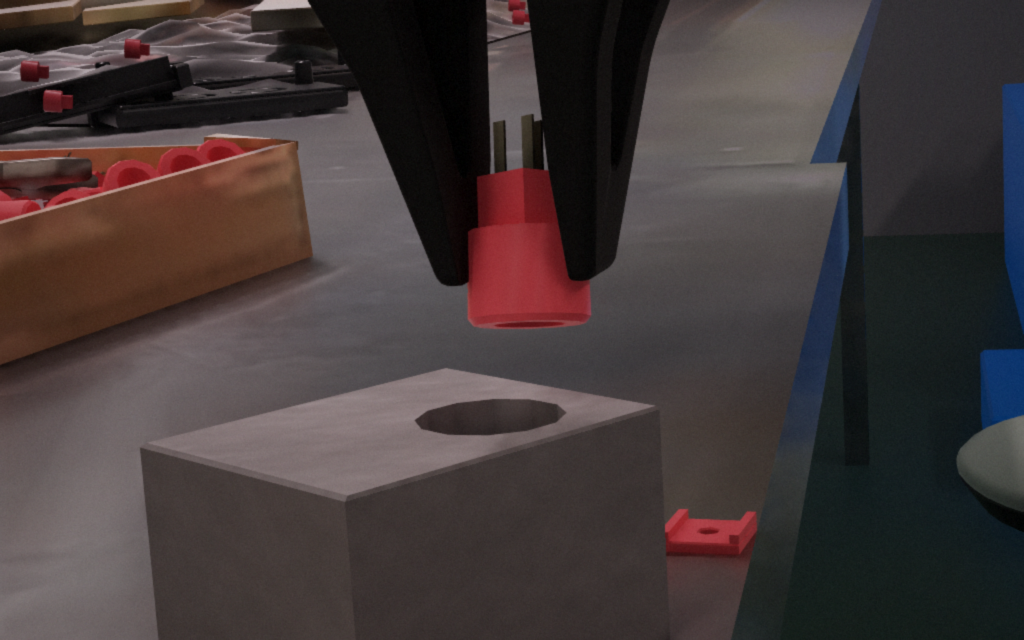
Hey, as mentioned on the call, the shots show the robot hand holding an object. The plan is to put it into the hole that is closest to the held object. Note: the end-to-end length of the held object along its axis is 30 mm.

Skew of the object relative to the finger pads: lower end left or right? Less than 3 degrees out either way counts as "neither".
neither
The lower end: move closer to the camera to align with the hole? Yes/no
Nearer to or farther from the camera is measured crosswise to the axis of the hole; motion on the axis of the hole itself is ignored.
no
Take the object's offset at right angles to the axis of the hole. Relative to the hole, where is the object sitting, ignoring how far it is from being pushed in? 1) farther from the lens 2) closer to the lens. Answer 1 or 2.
2
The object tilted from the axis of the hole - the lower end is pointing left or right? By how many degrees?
1.8 degrees left
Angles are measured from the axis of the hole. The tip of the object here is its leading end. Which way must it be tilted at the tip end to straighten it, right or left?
right
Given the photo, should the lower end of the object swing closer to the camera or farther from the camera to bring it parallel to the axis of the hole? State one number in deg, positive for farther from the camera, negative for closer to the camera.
15.4
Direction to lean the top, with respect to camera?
Toward the camera.
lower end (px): [529, 324]
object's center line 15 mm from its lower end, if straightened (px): [523, 220]
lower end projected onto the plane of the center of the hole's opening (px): [535, 417]
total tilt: 15.5 degrees
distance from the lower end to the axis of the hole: 0.0068 m
